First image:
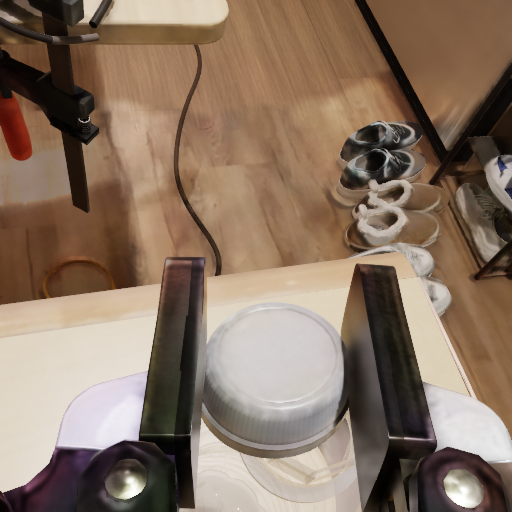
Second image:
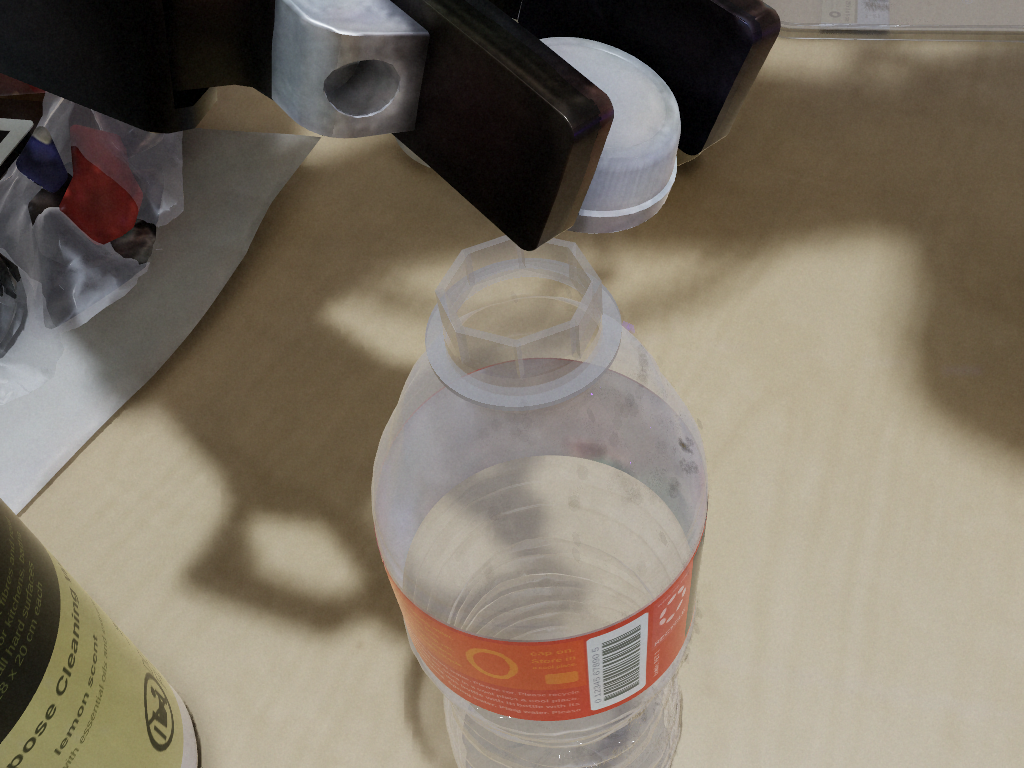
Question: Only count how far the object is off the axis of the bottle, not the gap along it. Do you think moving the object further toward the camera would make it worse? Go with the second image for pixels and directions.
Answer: No

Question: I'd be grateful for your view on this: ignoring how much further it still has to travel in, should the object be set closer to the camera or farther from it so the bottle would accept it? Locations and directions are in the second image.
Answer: closer

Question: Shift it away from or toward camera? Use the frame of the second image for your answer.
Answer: Toward

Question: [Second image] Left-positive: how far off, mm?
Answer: -9 mm

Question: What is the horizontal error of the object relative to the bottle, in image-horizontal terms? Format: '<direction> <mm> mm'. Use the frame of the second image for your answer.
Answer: right 9 mm

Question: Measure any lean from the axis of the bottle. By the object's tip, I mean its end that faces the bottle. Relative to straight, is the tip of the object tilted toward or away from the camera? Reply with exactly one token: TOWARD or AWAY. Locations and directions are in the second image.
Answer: AWAY

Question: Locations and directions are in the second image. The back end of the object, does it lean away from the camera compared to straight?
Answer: No

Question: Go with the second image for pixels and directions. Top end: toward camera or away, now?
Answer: toward

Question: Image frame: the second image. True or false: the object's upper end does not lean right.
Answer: false
